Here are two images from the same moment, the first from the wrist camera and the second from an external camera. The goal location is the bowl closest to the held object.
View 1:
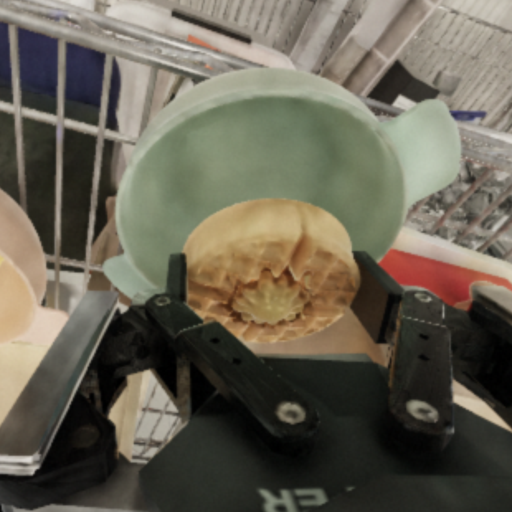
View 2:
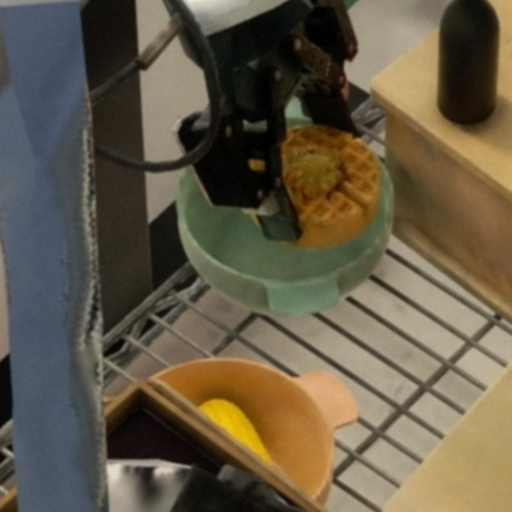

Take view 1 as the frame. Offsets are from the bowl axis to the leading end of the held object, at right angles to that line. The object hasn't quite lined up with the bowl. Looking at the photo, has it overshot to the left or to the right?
It has overshot to the right.

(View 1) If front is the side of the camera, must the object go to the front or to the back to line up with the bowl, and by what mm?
To the front, 15.7 mm.

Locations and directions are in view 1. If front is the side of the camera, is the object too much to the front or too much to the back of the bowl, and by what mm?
Too much to the back, 15.7 mm.

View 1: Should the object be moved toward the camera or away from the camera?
toward the camera
